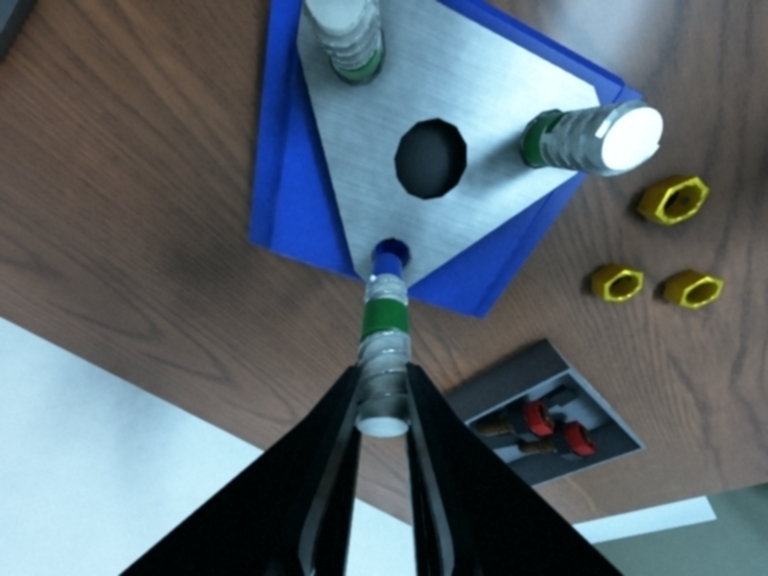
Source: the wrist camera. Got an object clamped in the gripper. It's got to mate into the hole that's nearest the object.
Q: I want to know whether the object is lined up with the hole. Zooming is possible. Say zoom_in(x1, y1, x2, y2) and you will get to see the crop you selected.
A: zoom_in(320, 220, 470, 370)
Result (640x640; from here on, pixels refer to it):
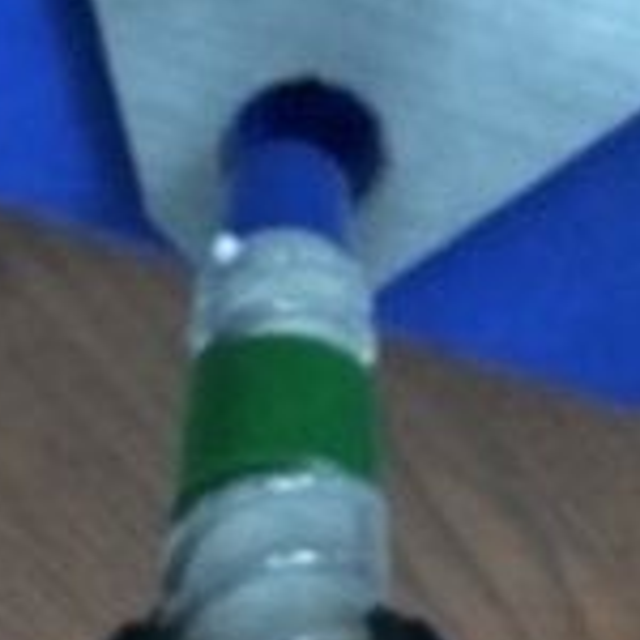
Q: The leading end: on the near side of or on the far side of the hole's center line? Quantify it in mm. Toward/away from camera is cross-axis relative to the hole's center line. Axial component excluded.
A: far side, 0.9 mm
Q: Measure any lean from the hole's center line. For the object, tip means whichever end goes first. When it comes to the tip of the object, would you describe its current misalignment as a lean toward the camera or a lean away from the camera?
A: Toward
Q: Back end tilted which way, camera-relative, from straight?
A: Away from the camera.
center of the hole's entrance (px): [304, 156]
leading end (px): [287, 180]
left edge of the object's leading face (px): [232, 179]
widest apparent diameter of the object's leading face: 108 px
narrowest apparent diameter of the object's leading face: 88 px
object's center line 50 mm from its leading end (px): [278, 484]
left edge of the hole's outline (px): [221, 156]
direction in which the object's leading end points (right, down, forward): [0.03, -0.66, 0.75]
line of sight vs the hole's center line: 23°
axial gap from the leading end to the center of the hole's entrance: 5.7 mm
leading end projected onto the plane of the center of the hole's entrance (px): [287, 162]
